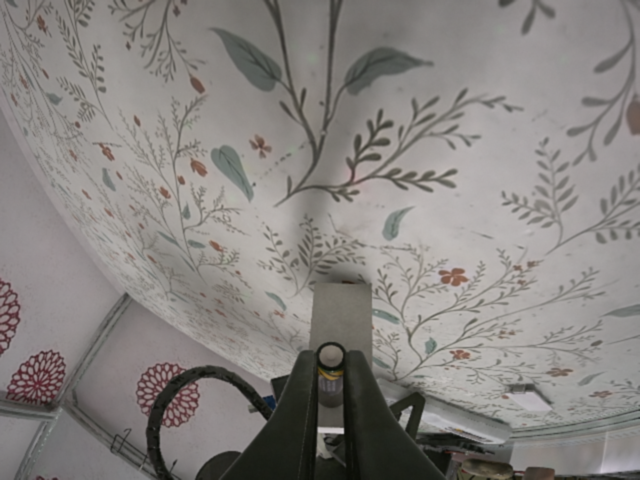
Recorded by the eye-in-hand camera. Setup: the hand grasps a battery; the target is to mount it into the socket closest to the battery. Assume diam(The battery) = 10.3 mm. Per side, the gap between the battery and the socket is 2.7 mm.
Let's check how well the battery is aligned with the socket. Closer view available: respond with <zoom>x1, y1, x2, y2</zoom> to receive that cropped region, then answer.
<zoom>280, 350, 380, 450</zoom>
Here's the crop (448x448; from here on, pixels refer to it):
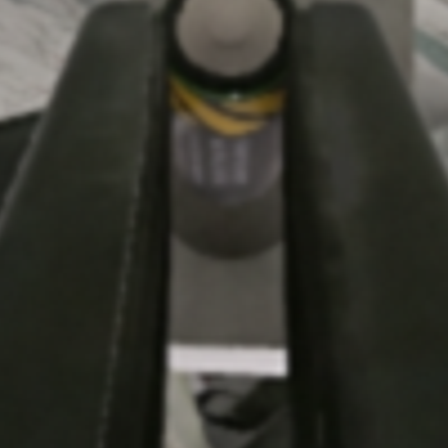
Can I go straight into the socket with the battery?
Yes. It's lined up and straight, so slide it straight in.
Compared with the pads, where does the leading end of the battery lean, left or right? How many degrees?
right, 1°
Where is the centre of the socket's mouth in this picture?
x=231, y=187
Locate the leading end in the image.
x=229, y=155
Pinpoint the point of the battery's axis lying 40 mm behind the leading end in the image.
x=229, y=39
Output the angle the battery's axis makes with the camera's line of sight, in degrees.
12°
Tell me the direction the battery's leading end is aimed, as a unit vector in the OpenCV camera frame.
[0.03, 0.62, 0.78]
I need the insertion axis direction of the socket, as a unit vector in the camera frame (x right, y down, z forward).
[0.03, 0.61, 0.79]
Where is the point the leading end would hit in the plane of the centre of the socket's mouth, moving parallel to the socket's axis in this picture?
x=229, y=173
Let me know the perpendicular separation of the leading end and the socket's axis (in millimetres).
2 mm
